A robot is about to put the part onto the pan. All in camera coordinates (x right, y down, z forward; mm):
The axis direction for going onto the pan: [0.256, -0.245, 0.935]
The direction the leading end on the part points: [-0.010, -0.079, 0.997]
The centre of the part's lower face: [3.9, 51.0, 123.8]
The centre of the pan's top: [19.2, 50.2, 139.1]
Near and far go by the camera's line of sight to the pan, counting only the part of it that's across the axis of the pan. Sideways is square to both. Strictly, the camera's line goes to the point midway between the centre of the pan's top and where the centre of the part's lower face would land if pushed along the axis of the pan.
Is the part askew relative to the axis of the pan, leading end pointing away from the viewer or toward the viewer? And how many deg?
away, 14°
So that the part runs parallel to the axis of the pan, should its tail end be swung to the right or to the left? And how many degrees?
left, 13°
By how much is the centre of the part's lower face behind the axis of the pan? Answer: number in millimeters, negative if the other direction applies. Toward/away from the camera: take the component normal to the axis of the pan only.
-1
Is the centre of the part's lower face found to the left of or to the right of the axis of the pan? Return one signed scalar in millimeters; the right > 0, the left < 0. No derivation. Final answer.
-11
